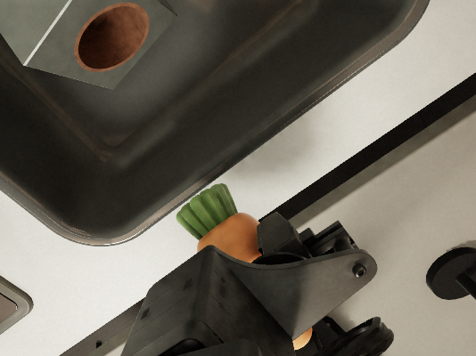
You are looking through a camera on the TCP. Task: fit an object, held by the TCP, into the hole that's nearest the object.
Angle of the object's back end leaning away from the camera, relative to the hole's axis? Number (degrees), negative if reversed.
0
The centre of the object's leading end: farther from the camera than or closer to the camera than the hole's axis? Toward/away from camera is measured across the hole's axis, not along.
Farther
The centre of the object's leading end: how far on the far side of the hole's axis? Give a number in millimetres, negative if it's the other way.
21.1
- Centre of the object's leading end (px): (196, 195)
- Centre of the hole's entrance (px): (113, 40)
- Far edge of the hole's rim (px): (126, 59)
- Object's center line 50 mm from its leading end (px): (252, 274)
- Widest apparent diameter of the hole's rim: 76 px
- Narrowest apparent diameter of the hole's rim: 51 px
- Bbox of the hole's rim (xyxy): [78, 6, 145, 69]
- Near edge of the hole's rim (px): (98, 16)
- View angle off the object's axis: 80°
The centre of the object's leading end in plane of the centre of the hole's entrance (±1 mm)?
No
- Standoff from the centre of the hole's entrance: 81.0 mm
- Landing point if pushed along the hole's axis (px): (109, 75)
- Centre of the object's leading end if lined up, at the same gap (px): (212, 173)
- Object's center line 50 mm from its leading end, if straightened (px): (253, 274)
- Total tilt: 1°
